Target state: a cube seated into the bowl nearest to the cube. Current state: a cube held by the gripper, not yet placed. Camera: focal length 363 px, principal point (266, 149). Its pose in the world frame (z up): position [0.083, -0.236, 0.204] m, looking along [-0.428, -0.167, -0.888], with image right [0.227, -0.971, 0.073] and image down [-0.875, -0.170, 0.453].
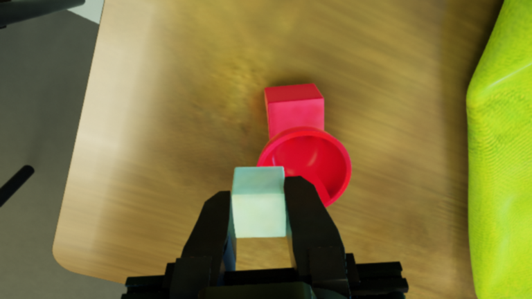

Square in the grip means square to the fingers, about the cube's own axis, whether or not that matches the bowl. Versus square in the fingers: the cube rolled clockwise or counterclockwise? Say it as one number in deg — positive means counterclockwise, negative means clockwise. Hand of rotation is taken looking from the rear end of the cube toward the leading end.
-3
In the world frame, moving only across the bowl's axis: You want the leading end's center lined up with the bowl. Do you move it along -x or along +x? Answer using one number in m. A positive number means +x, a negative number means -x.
0.009
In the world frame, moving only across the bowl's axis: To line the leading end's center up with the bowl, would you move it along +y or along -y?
-y
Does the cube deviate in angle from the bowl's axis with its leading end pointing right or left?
Right
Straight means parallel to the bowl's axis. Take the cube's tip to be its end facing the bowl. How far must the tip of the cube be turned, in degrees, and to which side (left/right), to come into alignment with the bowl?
4 degrees, left
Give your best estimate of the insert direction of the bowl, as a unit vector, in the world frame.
[0.00, 0.00, -1.00]
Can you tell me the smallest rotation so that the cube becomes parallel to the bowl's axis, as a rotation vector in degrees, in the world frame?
[3, 1, 0]
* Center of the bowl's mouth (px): (304, 175)
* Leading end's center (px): (259, 186)
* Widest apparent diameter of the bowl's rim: 87 px
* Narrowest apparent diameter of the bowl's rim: 73 px
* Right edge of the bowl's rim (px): (346, 166)
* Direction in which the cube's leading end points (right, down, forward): [-0.01, -0.46, 0.89]
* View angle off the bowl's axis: 33°
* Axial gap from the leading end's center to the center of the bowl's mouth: 0.002 m
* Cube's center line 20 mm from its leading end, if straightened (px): (262, 211)
